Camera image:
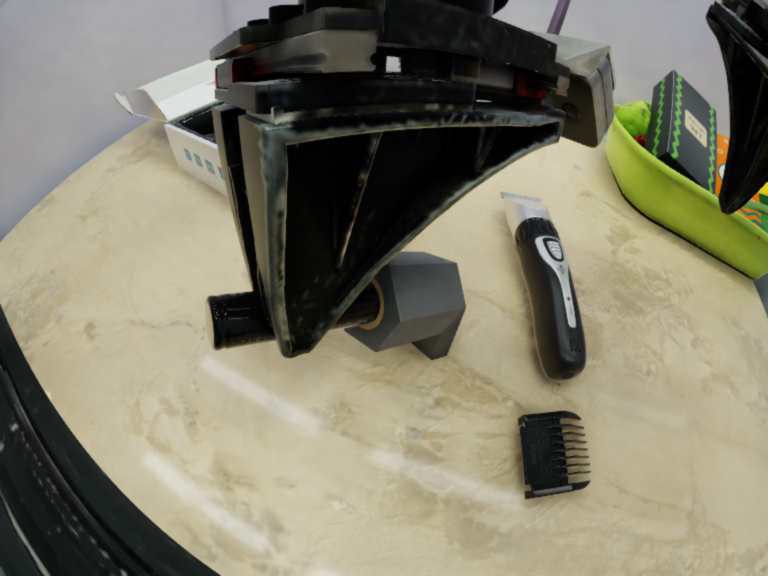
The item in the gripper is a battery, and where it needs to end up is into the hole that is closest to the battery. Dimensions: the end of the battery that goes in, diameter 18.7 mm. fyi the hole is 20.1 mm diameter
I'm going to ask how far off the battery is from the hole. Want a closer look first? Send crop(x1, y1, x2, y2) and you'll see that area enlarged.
crop(200, 150, 440, 390)
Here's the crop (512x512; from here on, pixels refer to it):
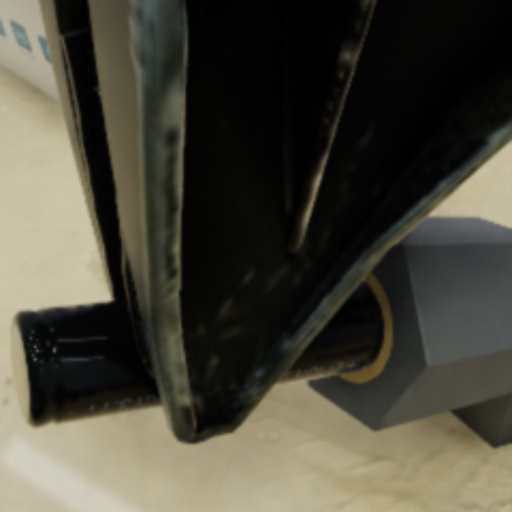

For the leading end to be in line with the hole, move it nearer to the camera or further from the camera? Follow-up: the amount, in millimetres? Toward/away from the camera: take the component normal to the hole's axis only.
Further, 6.2 mm

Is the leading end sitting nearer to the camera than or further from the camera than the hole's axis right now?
Nearer

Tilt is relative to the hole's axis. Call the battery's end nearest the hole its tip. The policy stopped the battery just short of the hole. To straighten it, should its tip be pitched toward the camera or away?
Its tip should be pitched away from the camera.

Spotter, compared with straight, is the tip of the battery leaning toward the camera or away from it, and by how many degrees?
Toward the camera, 3.0°
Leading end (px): (360, 323)
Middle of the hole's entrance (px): (351, 323)
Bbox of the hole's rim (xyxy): [322, 275, 383, 371]
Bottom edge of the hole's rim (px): (358, 371)
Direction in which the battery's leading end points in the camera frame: [0.76, -0.08, 0.64]
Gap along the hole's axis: 2.8 mm
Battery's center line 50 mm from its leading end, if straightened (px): (122, 354)
